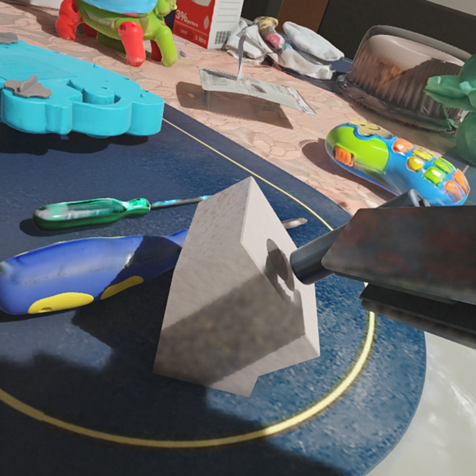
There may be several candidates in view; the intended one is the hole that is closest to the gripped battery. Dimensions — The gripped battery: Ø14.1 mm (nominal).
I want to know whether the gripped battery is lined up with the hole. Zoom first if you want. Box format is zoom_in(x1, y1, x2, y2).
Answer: zoom_in(230, 200, 370, 340)
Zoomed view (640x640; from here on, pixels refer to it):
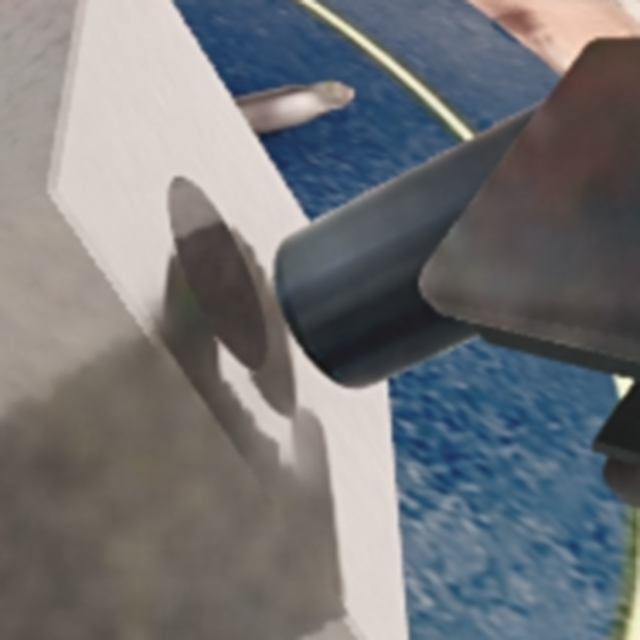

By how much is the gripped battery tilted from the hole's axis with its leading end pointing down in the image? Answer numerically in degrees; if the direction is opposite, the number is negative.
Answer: +4

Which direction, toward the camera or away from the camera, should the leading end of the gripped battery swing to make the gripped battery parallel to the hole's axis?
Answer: toward
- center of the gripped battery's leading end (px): [322, 313]
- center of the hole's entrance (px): [218, 272]
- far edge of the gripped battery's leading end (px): [358, 295]
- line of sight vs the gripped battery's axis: 61°
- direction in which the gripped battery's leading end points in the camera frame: [-0.71, 0.43, 0.56]
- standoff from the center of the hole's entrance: 6.4 mm
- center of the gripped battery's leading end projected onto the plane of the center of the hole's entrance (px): [252, 341]
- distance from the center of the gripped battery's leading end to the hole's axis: 6.5 mm
